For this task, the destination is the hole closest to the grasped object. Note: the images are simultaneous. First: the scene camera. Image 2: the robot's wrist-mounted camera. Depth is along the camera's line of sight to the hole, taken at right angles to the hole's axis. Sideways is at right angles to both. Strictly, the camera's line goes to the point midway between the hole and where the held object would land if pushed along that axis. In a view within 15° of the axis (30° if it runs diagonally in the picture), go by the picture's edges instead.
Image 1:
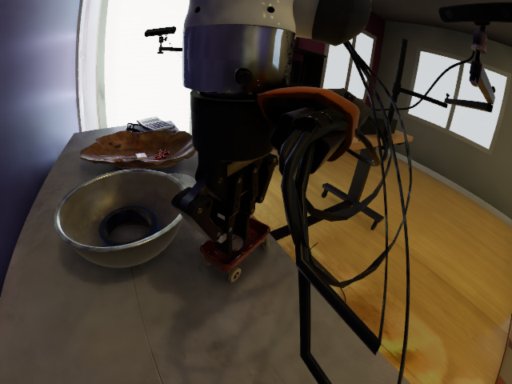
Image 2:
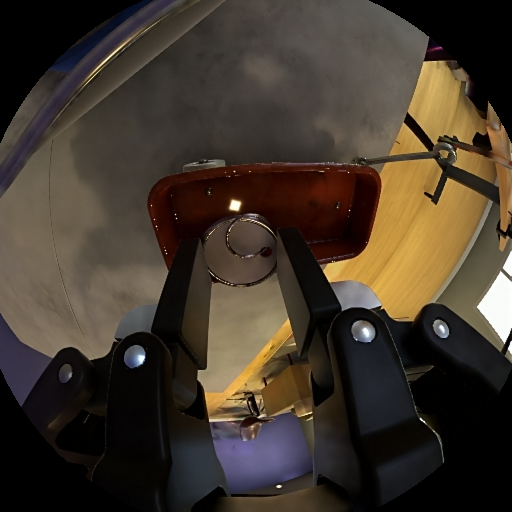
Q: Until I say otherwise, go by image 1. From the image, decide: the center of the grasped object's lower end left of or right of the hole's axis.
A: left

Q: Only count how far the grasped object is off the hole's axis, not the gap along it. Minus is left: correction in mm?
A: 6 mm

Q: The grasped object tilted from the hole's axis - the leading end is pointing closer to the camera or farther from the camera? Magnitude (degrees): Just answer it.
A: farther, 4°

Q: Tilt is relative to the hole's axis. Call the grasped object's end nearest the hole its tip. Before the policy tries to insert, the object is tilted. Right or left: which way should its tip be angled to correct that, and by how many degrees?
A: Left, 4 degrees

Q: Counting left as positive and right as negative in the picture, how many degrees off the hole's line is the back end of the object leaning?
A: 4°

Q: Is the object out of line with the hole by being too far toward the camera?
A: Yes

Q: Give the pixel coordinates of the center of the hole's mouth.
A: (237, 237)

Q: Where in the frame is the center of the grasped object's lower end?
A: (232, 242)

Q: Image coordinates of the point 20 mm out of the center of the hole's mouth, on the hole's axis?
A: (238, 225)

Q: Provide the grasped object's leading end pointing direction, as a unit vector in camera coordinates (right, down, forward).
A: [-0.05, 0.83, 0.56]

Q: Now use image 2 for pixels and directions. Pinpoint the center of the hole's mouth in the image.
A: (283, 225)

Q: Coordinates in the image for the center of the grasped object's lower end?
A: (243, 251)

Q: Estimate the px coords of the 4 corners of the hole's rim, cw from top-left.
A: (148, 189), (380, 174), (362, 253), (179, 285)

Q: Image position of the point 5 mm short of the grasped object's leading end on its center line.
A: (243, 259)

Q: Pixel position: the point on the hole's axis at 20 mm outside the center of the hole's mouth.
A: (303, 253)

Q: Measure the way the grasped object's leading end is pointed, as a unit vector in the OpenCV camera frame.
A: [-0.10, -0.57, 0.82]

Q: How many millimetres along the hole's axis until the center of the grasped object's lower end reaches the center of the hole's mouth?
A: 6 mm

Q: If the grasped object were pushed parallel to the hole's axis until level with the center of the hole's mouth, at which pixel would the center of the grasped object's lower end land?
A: (240, 242)

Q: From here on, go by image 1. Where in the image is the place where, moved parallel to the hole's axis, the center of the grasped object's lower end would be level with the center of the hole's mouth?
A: (231, 246)
